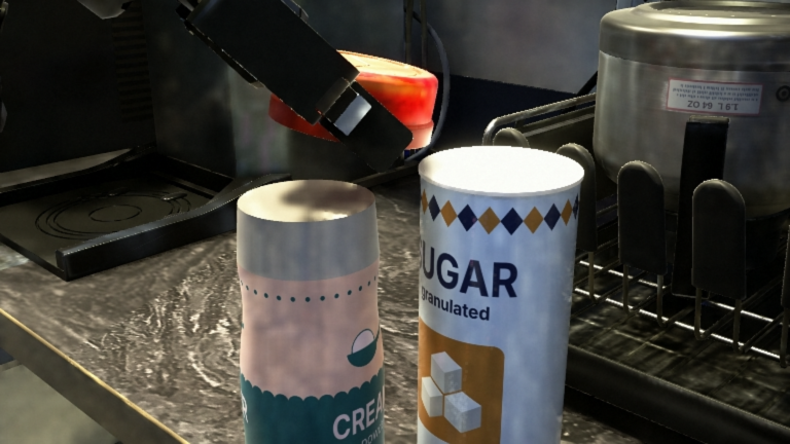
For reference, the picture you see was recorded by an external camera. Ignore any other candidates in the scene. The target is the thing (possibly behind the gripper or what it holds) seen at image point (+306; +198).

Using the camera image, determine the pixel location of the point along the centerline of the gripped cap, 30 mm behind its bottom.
(360,62)

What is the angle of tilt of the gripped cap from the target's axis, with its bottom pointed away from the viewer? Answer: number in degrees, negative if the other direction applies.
-1.9

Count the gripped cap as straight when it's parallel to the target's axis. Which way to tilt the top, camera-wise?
Toward the camera.

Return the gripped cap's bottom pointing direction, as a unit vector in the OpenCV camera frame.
[-0.18, 0.94, 0.29]

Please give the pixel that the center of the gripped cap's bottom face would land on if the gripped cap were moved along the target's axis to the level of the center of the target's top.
(350,185)

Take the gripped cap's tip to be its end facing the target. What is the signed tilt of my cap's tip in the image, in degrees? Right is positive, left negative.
-10.4°

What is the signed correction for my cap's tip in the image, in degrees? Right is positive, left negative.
10.4°

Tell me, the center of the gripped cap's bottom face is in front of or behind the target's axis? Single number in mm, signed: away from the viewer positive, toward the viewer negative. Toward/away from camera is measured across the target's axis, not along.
17

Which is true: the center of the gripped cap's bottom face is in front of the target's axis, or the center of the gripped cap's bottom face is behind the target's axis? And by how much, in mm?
behind, 17 mm

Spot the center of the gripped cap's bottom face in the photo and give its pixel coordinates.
(349,127)
